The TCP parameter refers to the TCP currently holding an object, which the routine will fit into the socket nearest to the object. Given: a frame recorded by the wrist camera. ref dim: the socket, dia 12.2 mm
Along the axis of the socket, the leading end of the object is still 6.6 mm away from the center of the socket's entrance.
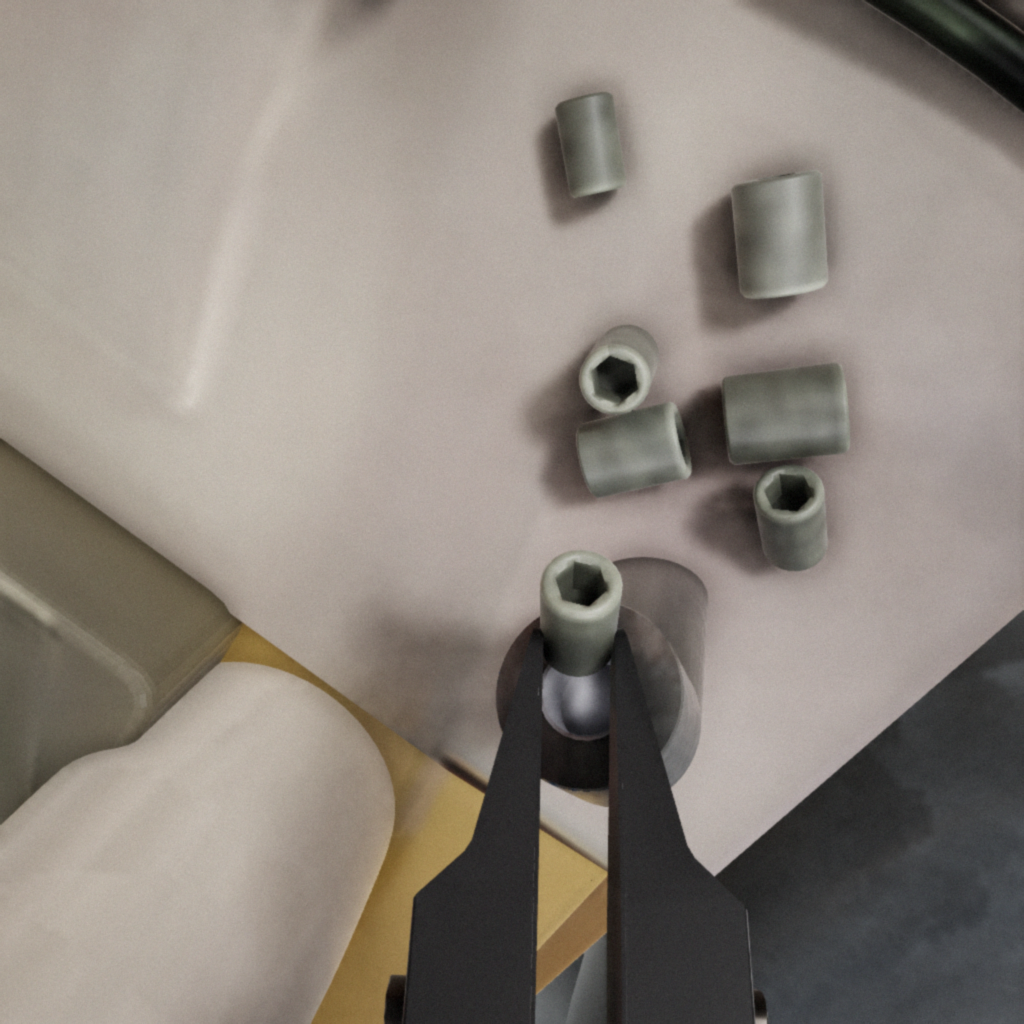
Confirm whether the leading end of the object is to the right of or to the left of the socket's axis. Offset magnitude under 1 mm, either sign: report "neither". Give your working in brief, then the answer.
Leading end at [577, 645], socket at [586, 691]
Gap along the axis ≈ 6.6 mm
Pushed straight in, it lands at [588, 657]
Its miss has a component of 3.1 px to the right
Scale that way ≈ 7.1 px/mm
Offset = 3.1 / 7.1 = 0.4 mm
Final answer: neither
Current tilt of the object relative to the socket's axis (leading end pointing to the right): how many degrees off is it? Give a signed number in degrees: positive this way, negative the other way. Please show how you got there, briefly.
Leading end at [577, 645]
10 mm back along its center line: [579, 608]
If it were straight, that would be at [558, 624]
The difference has a component of 20.4 px to the right
At about 7.91 px/mm, that's 20.4 / 7.91 = 2.6 mm
Its back end leans asin(2.6 / 10) = 15° that way, so its leading end points to the left
Final answer: -15
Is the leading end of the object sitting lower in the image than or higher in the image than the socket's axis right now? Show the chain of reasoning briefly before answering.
Leading end at [577, 645], socket at [586, 691]
Gap along the axis ≈ 6.6 mm
Pushed straight in, it lands at [588, 657]
Its miss has a component of 33.2 px toward the top of the picture
Scale that way ≈ 7.14 px/mm
Offset = 33.2 / 7.14 = 4.6 mm
Final answer: higher
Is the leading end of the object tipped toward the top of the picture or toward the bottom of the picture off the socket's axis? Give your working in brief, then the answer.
Leading end at [577, 645]
10 mm back along its center line: [579, 608]
If it were straight, that would be at [558, 624]
The difference has a component of 15.1 px toward the top of the picture
At about 7.78 px/mm, that's 15.1 / 7.78 = 1.9 mm
Its back end leans asin(1.9 / 10) = 11° that way, so its leading end points toward the bottom of the picture
Final answer: down
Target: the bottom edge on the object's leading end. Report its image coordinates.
[578, 679]
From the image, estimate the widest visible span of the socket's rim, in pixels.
90
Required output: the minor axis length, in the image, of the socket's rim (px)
86
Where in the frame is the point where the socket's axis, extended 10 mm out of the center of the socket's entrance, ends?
[568, 674]
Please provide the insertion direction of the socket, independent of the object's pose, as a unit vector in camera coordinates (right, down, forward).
[0.29, 0.38, 0.88]
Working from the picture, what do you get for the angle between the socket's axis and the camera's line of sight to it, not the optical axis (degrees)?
18
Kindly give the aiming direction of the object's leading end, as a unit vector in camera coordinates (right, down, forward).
[0.03, 0.57, 0.82]
